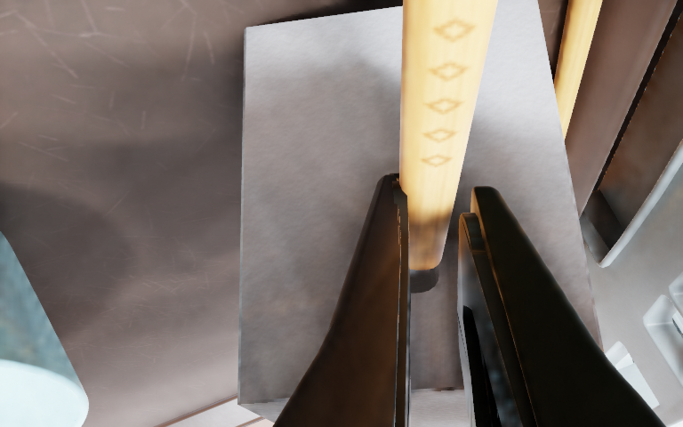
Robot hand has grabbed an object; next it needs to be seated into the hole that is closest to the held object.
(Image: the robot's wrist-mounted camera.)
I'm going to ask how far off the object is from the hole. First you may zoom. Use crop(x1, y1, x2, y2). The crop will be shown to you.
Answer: crop(320, 170, 480, 330)
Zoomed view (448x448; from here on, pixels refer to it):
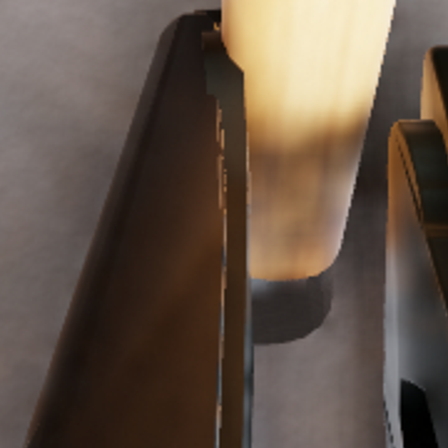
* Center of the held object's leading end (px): [278, 229]
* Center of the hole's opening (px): [264, 278]
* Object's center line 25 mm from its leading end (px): [300, 49]
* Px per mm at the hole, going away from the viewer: 16.1
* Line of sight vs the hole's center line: 19°
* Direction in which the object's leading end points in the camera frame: [0.06, 0.39, 0.92]
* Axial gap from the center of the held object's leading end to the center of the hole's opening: 2.7 mm
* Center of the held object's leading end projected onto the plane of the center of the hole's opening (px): [281, 245]
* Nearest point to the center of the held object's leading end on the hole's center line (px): [261, 263]

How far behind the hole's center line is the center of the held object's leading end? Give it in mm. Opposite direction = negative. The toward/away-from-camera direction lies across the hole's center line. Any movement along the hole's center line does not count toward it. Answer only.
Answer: 1.9

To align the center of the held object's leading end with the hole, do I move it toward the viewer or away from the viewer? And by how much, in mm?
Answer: Toward, 1.9 mm

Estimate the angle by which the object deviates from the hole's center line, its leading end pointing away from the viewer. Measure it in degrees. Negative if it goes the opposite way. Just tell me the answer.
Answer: 1

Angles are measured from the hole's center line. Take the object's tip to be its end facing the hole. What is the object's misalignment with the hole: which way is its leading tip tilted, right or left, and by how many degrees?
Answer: Left, 5 degrees

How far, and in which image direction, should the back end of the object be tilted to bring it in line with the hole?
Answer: 5° to the left

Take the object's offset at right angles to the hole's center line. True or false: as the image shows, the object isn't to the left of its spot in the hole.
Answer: True
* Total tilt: 6°
